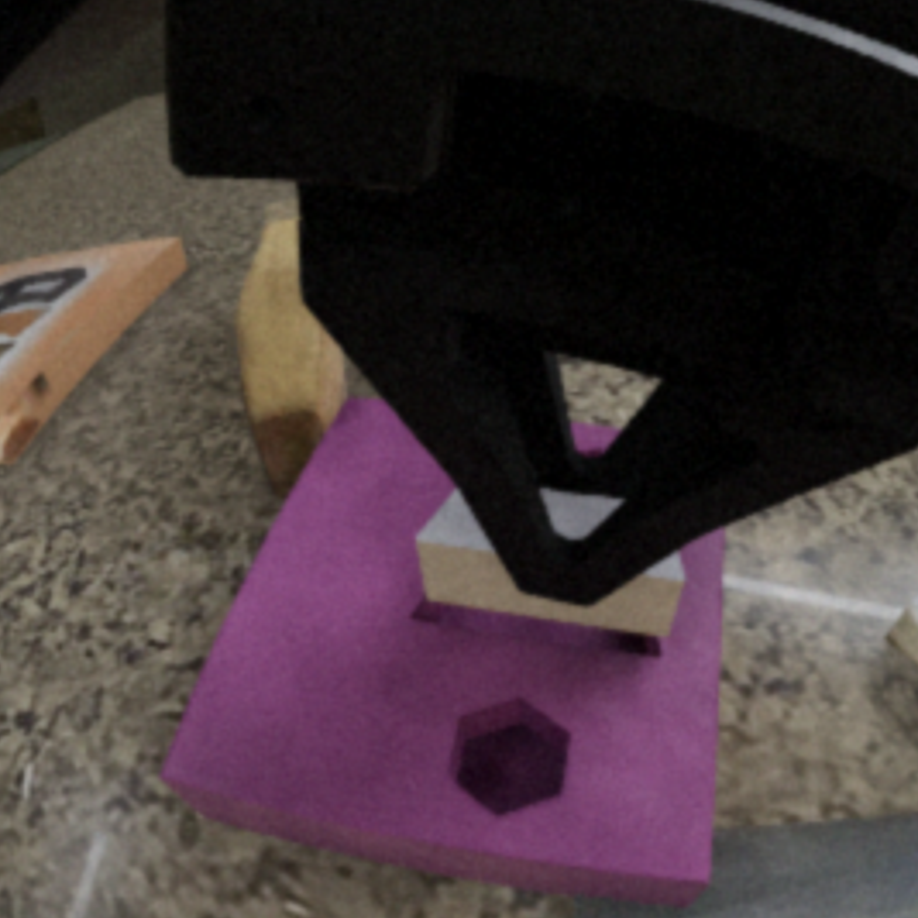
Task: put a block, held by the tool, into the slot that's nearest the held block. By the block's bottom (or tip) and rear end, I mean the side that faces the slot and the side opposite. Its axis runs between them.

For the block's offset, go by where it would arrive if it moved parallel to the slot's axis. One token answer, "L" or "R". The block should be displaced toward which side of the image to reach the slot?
L
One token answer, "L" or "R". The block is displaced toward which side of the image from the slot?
R
